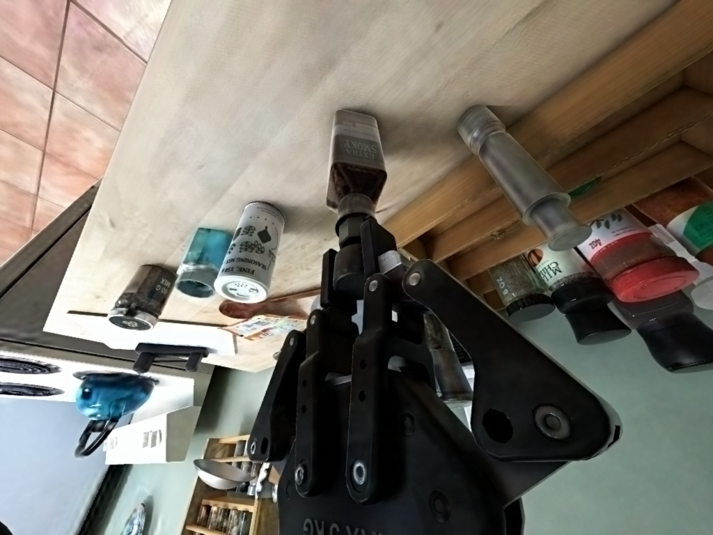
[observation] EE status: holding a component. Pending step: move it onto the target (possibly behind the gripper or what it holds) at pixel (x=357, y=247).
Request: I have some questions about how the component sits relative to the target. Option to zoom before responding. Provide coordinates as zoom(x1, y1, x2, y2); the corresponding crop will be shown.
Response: zoom(310, 230, 410, 330)
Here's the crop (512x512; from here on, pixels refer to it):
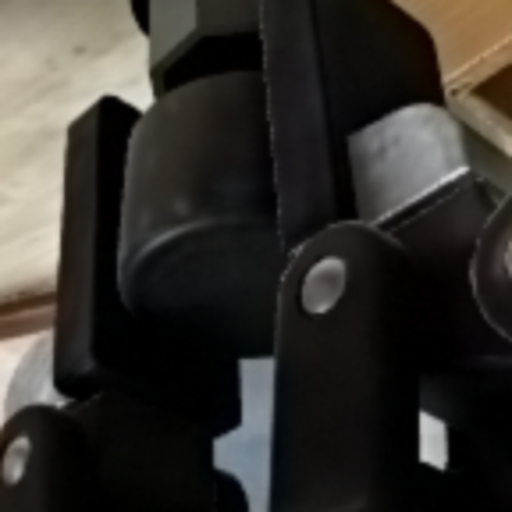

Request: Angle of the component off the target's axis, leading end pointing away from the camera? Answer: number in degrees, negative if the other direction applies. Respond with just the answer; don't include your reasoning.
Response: 0

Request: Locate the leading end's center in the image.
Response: [249, 155]

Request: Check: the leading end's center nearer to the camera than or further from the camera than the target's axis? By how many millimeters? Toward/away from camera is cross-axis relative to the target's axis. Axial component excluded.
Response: further, 2.5 mm

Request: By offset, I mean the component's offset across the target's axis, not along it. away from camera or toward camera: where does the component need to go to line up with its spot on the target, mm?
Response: toward camera, 2.5 mm

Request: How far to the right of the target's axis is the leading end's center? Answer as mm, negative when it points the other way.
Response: 0.1

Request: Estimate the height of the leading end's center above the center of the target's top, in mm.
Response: 7.6 mm

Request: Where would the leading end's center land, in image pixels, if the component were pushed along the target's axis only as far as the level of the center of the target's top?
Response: [246, 103]

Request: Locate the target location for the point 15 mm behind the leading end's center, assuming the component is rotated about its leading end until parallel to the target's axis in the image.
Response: [255, 267]

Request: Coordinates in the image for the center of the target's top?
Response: [244, 89]

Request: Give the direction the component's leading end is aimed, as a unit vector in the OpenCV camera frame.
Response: [-0.02, -0.78, 0.62]

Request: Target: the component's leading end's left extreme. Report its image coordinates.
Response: [128, 160]

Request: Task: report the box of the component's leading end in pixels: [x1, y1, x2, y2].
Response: [127, 70, 370, 227]
